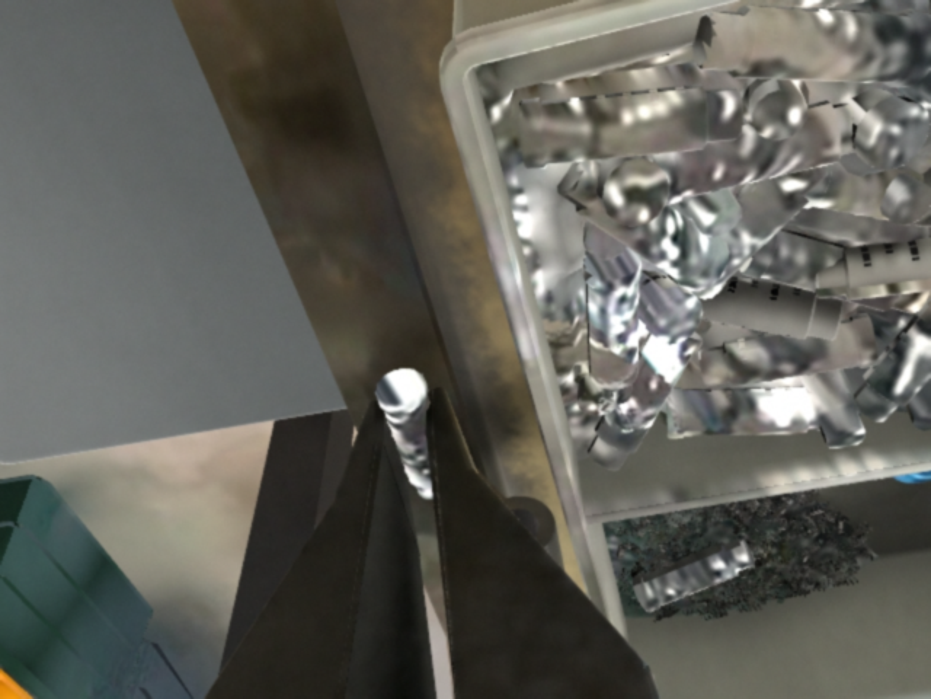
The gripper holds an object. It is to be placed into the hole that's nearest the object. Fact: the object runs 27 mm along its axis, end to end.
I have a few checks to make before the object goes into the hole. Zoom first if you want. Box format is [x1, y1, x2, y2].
[330, 340, 590, 600]
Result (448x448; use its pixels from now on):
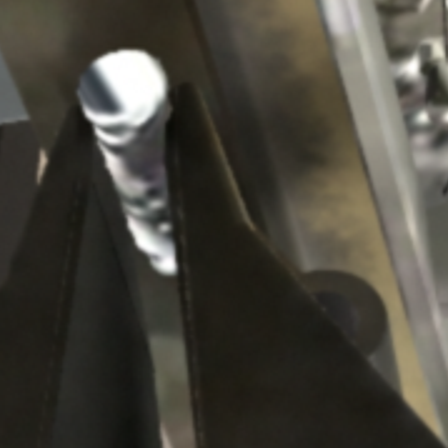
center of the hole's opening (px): x=319, y=322
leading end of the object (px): x=178, y=254
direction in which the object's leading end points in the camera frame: [0.19, 0.74, 0.65]
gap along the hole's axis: 0.011 m
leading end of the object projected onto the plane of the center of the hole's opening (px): x=197, y=315

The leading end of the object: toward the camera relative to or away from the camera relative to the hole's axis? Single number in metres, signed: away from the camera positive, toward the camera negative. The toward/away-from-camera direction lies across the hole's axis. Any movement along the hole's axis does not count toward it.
0.006

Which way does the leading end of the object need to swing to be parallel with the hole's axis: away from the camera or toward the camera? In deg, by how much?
0°

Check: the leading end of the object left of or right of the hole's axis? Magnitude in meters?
0.013 m left

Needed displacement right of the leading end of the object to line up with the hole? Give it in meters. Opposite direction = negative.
0.013
